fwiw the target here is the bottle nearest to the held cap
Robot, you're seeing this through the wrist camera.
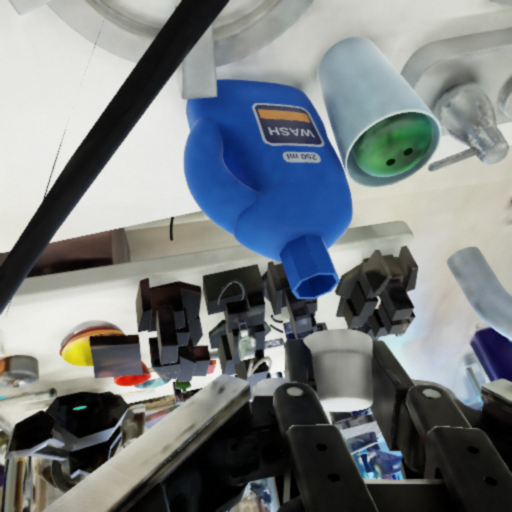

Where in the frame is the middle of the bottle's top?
(316,286)
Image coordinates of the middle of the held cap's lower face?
(336,341)
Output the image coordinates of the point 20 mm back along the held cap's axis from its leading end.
(340,396)
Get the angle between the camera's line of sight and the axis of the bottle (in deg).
62°
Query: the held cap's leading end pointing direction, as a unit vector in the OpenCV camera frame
[0.03, -0.85, 0.52]
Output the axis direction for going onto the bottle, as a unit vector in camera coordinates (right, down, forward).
[-0.23, -0.80, 0.56]
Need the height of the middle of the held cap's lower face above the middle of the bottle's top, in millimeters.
24 mm
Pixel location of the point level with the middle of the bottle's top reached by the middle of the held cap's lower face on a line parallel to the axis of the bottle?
(316,286)
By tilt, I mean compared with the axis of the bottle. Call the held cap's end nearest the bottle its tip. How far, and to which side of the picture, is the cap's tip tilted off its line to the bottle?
15° to the right
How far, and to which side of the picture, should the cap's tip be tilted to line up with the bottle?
15° to the left
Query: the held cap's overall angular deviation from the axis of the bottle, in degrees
15°
